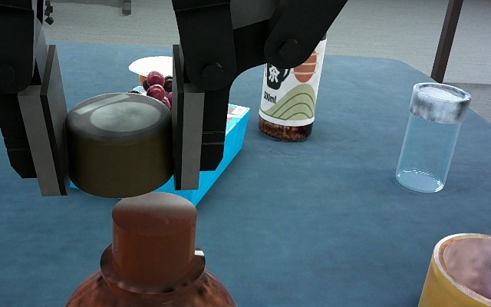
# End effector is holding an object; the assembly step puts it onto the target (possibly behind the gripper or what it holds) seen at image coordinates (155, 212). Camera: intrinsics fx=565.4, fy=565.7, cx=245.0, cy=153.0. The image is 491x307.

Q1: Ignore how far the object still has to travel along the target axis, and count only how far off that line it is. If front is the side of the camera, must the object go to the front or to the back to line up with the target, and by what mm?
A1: To the front, 7 mm.
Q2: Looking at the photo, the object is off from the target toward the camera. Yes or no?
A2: No
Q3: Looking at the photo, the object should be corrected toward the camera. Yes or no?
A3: Yes
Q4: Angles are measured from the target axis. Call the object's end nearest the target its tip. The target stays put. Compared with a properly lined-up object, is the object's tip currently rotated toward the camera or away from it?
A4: The tip is rotated 6.0° away from the camera.
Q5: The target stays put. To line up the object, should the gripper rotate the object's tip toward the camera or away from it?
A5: Rotate the tip 6.0° toward the camera.
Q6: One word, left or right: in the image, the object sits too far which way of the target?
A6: left
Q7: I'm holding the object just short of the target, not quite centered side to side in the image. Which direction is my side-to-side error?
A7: Leftward.
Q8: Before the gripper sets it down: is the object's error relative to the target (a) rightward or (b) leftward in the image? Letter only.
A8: b
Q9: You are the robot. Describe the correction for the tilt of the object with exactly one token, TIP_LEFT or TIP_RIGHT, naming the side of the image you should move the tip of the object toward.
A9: TIP_LEFT
